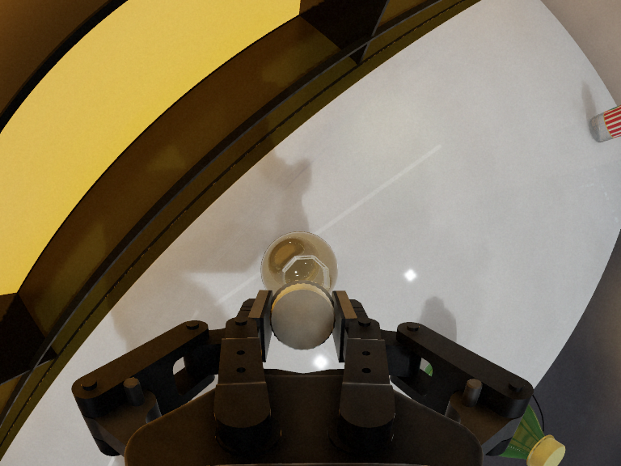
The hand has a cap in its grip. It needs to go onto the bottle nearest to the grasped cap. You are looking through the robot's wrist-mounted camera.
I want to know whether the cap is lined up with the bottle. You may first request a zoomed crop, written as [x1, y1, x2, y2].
[200, 210, 390, 400]
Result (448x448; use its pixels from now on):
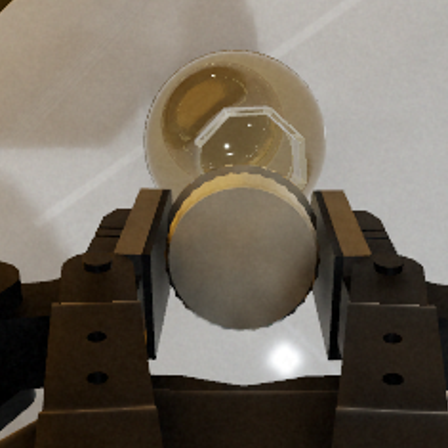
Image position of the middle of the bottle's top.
[251, 164]
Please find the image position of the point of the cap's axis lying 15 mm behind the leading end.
[242, 258]
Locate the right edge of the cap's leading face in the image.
[319, 240]
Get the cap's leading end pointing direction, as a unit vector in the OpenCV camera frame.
[-0.03, 0.04, 1.00]
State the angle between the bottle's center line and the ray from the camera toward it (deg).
8°
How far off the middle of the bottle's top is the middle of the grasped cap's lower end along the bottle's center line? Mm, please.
Can't tell exactly from nearly end-on: about 0 to 12 mm. A side view would settle it.
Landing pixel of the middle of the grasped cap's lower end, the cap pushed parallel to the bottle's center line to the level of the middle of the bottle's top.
[239, 232]
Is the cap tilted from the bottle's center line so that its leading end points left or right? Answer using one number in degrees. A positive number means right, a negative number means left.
3
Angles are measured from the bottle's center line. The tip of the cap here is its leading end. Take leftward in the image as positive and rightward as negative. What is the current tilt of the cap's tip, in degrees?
-3°
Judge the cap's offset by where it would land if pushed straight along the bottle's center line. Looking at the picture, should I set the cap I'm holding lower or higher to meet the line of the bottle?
higher
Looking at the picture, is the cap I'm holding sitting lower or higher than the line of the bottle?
lower
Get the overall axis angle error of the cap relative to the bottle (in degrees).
3°
